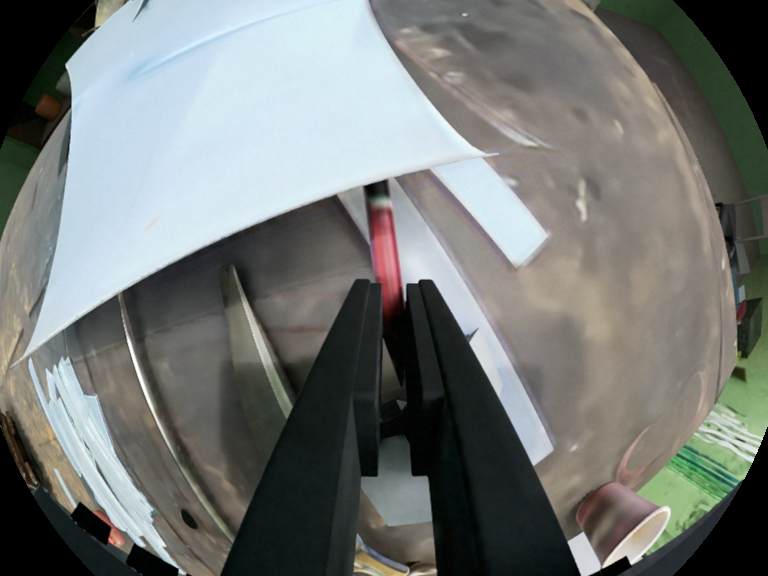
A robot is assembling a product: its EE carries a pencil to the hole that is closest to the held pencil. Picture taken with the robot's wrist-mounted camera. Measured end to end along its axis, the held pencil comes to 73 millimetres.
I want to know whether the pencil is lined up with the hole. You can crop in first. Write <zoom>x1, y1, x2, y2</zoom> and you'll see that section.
<zoom>310, 290, 510, 490</zoom>
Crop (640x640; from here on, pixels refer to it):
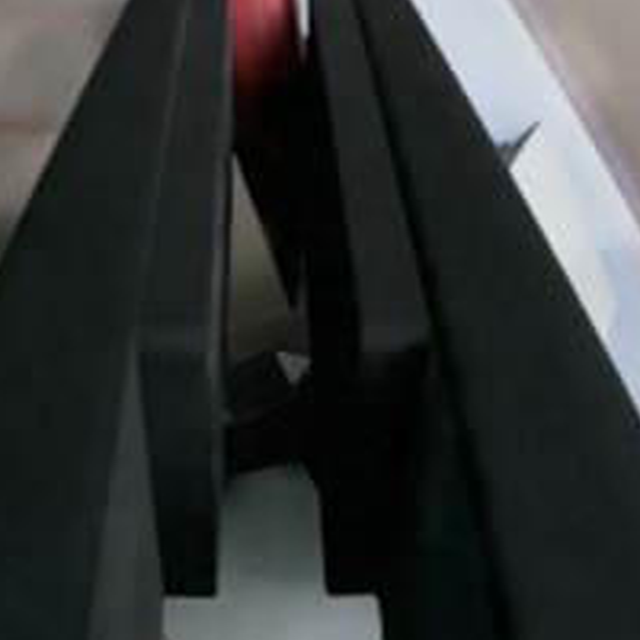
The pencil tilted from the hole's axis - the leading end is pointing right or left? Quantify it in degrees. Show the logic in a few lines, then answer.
Leading end at (293, 309)
20 mm back along its center line: (266, 90)
If it were straight, that would be at (198, 107)
The difference has a component of 66.7 px right
At about 11.7 px/mm, that's 66.7 / 11.7 = 5.7 mm
Its tail end leans asin(5.7 / 20) = 17° that way, so its leading end points left
=> 17° left
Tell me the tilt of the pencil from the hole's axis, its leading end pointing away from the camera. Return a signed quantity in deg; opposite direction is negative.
7
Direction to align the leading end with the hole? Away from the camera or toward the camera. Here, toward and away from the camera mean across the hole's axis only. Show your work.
Leading end at (293, 309), hole at (241, 388)
Gap along the axis ≈ 1.6 mm
Pushed straight in, it lands at (301, 324)
Its miss has a component of 32.4 px away from the camera
Scale that way ≈ 3.95 px/mm
Offset = 32.4 / 3.95 = 8.2 mm
=> toward
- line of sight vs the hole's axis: 69°
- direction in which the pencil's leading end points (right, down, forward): [0.13, 0.99, 0.04]
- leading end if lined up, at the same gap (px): (233, 372)
